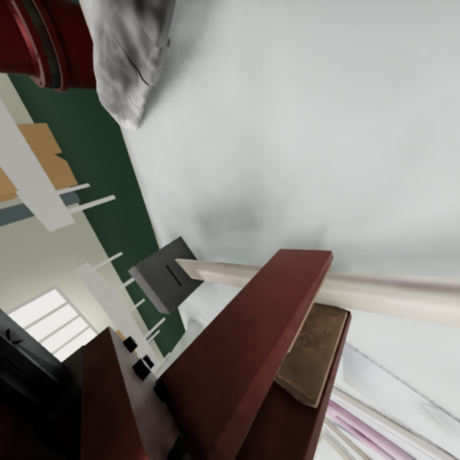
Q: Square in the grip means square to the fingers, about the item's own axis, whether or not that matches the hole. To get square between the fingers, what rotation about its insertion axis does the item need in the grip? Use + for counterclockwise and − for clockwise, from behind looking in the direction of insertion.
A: -7.7°
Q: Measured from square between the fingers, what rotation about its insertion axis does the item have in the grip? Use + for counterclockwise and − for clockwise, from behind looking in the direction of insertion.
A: 7.7°
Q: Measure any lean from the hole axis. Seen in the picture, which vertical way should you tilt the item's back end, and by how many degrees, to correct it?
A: Up, 12.6°
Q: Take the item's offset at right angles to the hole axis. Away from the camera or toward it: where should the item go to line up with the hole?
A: Toward it
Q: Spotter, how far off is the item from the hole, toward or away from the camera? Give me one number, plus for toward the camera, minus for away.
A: -3.4 mm
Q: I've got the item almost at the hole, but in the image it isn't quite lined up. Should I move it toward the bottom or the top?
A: bottom
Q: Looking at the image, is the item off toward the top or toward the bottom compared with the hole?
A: It's off toward the top of the image.
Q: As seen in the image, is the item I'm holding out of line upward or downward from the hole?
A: upward
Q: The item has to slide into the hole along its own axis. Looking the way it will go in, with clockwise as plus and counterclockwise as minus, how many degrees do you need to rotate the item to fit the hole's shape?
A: +10.1°
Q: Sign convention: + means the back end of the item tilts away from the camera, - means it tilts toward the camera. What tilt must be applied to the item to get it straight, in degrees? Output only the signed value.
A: -4.0
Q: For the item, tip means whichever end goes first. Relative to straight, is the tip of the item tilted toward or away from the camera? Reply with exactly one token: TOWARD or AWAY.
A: TOWARD
